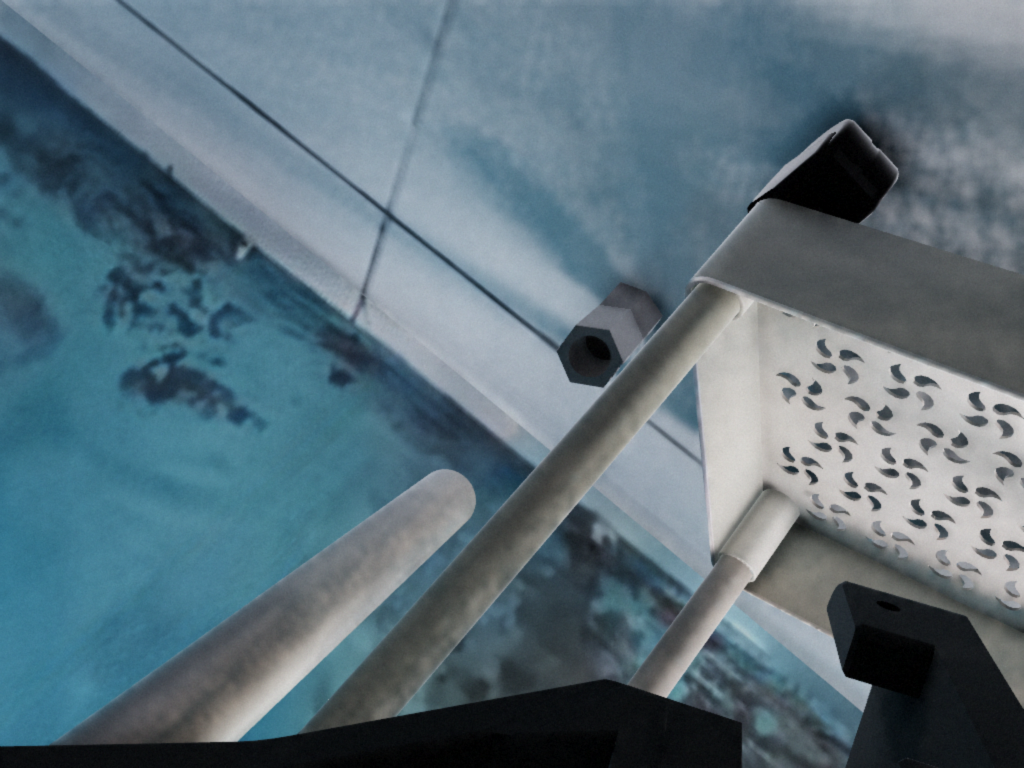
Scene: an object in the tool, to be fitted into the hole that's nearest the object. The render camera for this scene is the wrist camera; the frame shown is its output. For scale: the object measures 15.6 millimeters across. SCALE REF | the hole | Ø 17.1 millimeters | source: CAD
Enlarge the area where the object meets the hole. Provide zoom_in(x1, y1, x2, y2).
zoom_in(310, 270, 650, 610)
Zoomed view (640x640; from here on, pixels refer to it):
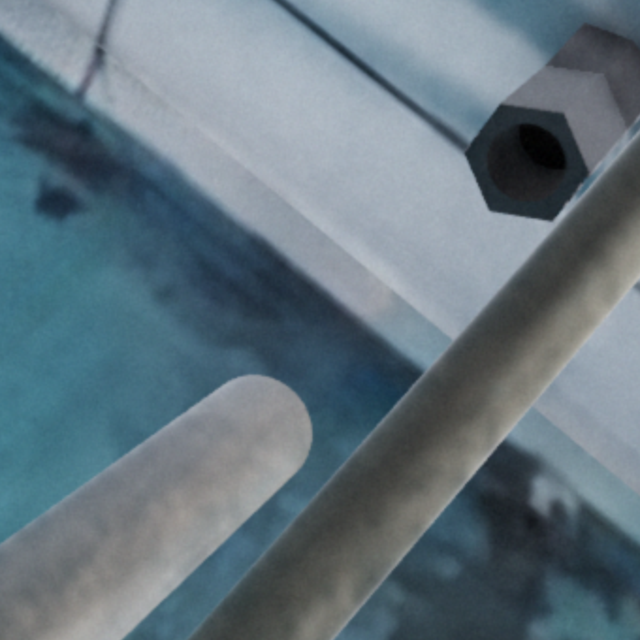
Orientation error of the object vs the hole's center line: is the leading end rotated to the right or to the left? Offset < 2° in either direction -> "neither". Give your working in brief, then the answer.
Leading end at (258, 430)
50 mm back along its center line: (135, 531)
If it were straight, that would be at (112, 576)
The difference has a component of 24.1 px to the right
At about 8.13 px/mm, that's 24.1 / 8.13 = 3.0 mm
Its tail end leans asin(3.0 / 50) = 3° that way, so its leading end points to the left
Answer: Left
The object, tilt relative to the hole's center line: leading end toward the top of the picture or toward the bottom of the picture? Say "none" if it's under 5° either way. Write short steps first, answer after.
Leading end at (258, 430)
50 mm back along its center line: (135, 531)
If it were straight, that would be at (112, 576)
The difference has a component of 46.9 px toward the top of the picture
At about 8.08 px/mm, that's 46.9 / 8.08 = 5.8 mm
Its tail end leans asin(5.8 / 50) = 7° that way, so its leading end points toward the bottom of the picture
Answer: Down
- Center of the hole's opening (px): (526, 163)
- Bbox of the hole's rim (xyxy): [487, 123, 565, 202]
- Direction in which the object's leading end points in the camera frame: [0.22, -0.13, 0.97]
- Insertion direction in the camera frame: [0.28, -0.24, 0.93]
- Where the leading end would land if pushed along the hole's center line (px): (525, 162)
